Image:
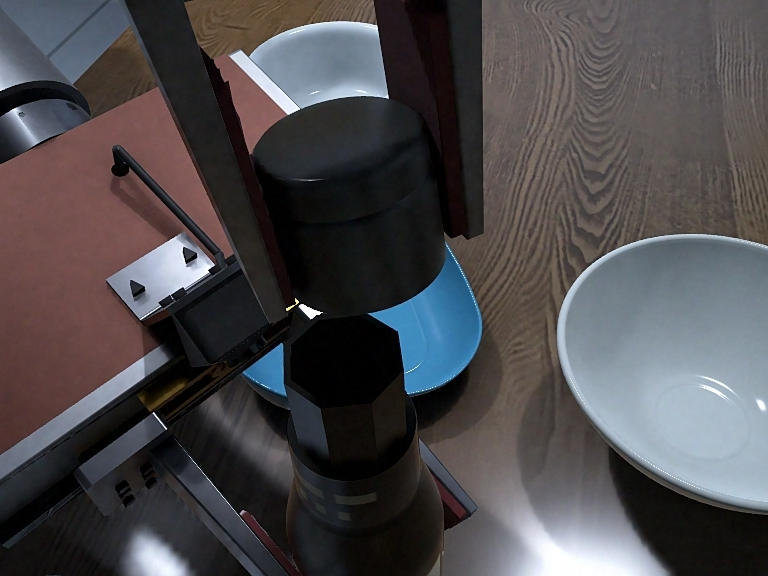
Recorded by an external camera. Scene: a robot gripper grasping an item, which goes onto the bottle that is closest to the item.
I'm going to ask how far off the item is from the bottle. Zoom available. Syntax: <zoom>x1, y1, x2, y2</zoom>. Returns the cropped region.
<zoom>180, 40, 610, 470</zoom>
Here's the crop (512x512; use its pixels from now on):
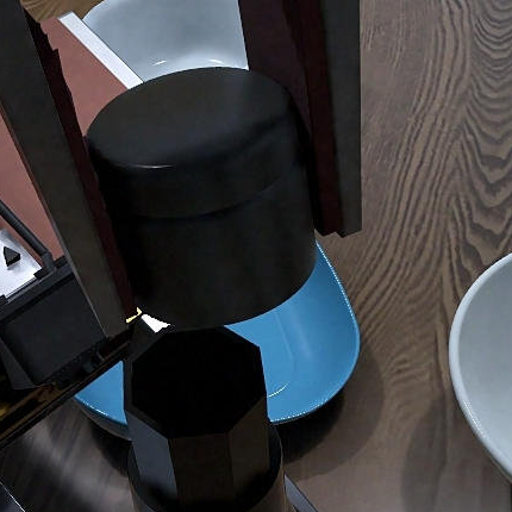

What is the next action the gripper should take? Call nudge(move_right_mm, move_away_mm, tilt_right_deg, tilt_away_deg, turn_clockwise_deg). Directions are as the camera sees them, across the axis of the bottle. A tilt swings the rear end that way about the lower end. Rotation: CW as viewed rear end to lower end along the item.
nudge(-6.6, -7.4, 6, -8, 0)

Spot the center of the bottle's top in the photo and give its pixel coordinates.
(193, 377)

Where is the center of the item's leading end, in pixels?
(220, 261)

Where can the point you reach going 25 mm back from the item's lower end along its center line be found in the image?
(187, 124)

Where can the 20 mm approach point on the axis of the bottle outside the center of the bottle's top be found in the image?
(182, 297)

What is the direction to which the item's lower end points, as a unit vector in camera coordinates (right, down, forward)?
[0.17, 0.76, 0.63]

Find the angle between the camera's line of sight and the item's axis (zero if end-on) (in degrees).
53 degrees

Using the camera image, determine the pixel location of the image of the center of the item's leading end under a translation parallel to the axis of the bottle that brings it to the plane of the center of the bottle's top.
(227, 339)

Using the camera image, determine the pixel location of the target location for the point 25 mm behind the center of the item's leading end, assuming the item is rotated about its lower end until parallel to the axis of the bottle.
(208, 134)
